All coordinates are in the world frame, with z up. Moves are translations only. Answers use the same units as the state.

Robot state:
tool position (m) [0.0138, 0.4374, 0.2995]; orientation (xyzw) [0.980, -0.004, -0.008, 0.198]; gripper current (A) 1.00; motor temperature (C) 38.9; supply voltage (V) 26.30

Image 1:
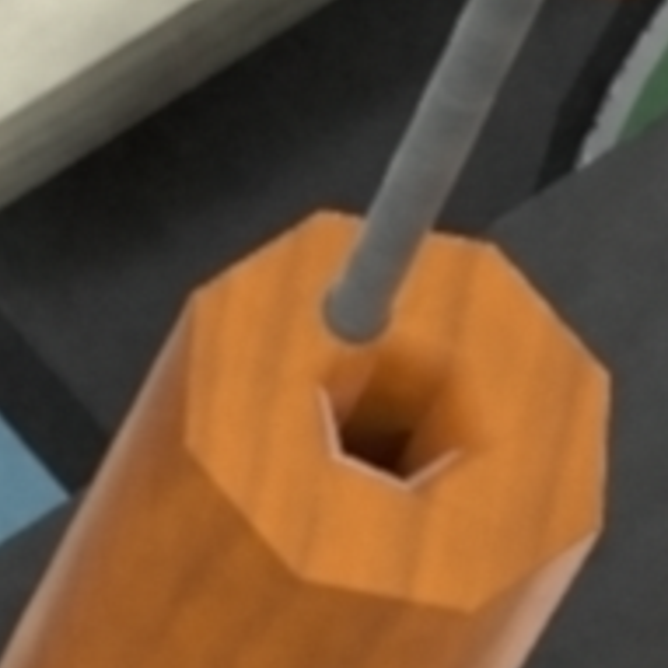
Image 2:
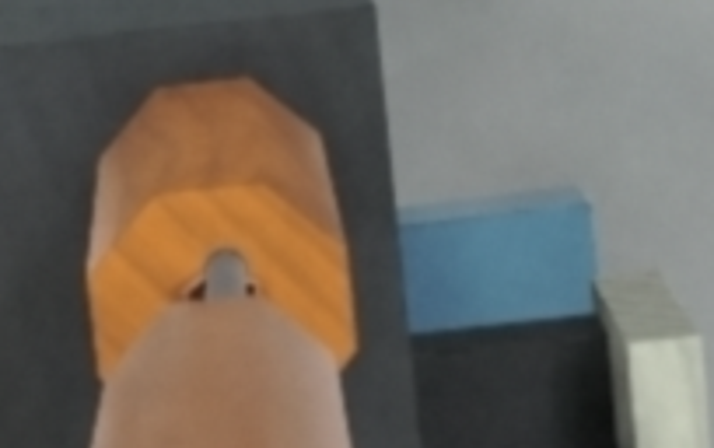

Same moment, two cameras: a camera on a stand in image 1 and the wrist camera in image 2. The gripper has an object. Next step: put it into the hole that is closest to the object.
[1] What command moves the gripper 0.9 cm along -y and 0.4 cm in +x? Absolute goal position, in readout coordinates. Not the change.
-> [0.0178, 0.4284, 0.2995]
